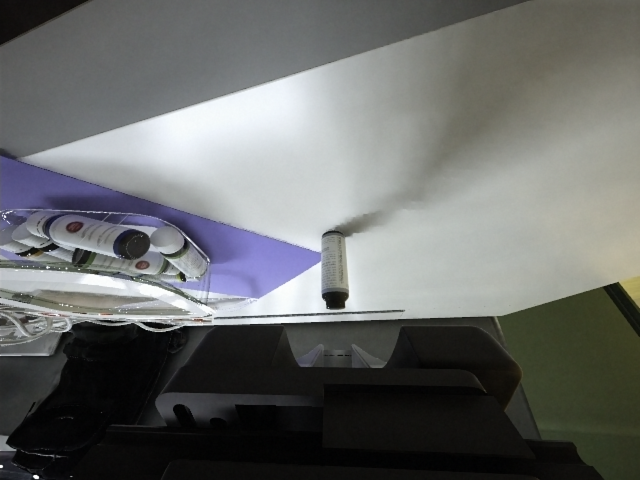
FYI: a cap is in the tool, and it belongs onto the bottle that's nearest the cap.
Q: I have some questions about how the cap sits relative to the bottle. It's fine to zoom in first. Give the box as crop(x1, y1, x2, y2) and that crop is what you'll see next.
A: crop(280, 290, 390, 400)
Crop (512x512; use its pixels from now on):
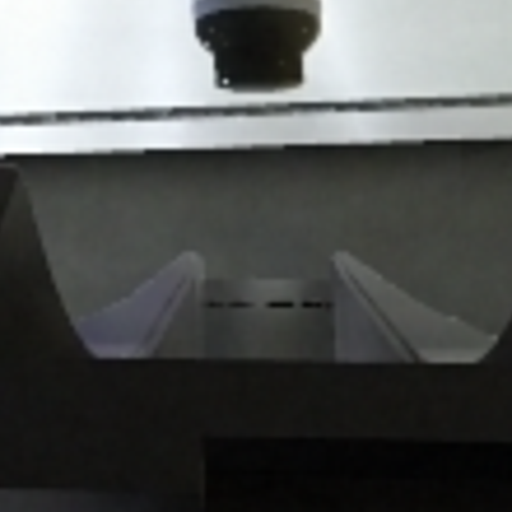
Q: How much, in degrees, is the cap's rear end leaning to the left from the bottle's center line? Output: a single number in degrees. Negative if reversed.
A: 1
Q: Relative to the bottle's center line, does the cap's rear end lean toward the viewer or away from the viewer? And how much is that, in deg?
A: 1° toward
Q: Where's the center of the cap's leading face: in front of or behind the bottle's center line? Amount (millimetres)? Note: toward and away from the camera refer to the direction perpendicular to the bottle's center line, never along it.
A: Hard to tell from this view: somewhere between 14 mm in front and 4 mm behind. I'd look again from closer, or from another side.
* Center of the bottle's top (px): (259, 83)
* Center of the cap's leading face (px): (266, 280)
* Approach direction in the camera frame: [0.00, -0.87, 0.50]
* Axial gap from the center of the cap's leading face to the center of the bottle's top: 31 mm
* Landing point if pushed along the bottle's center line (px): (259, 82)
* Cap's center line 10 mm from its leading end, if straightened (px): (269, 354)
